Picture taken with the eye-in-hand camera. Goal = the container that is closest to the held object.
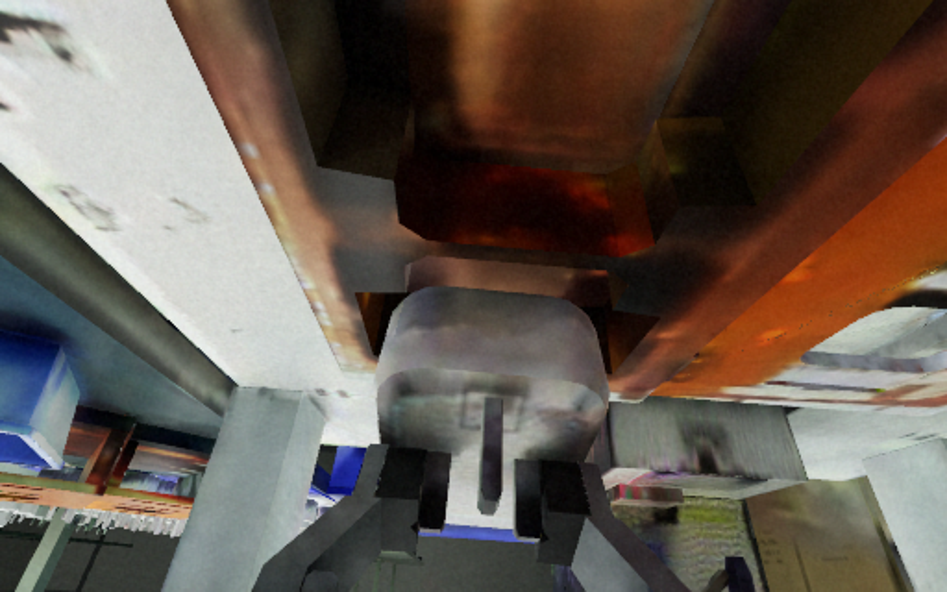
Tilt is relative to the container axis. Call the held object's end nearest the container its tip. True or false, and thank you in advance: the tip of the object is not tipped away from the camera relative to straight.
False
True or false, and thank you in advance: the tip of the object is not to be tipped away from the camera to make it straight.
True
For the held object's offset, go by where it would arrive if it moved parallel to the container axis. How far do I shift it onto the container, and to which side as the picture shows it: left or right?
4.6 mm to the right
